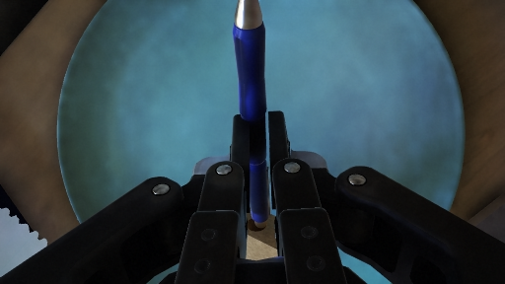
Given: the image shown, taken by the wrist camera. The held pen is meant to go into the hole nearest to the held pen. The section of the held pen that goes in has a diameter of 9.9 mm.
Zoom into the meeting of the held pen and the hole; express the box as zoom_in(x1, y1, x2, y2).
zoom_in(210, 160, 310, 260)
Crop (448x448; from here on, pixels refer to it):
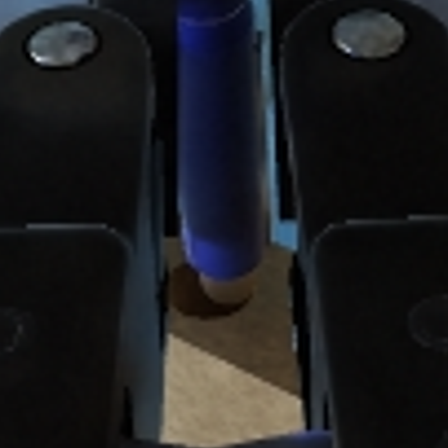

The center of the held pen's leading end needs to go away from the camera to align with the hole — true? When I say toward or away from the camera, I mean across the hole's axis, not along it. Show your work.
Leading end at (229, 283), hole at (209, 286)
Gap along the axis ≈ 2.0 mm
Pushed straight in, it lands at (229, 295)
Its miss has a component of 10.3 px towards the camera
Scale that way ≈ 5.5 px/mm
Offset = 10.3 / 5.5 = 1.9 mm
Answer: Yes

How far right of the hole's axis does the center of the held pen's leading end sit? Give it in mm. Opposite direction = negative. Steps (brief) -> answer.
Leading end at (229, 283), hole at (209, 286)
Gap along the axis ≈ 2.0 mm
Pushed straight in, it lands at (229, 295)
Its miss has a component of 19.3 px right
Scale that way ≈ 7.79 px/mm
Offset = 19.3 / 7.79 = 2.5 mm
Answer: +2.5

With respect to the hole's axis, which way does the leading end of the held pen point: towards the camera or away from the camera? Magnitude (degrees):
Away, 16°

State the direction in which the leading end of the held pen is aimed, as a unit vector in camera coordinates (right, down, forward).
[0.05, 0.68, 0.73]

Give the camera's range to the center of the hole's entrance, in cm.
21.9 cm
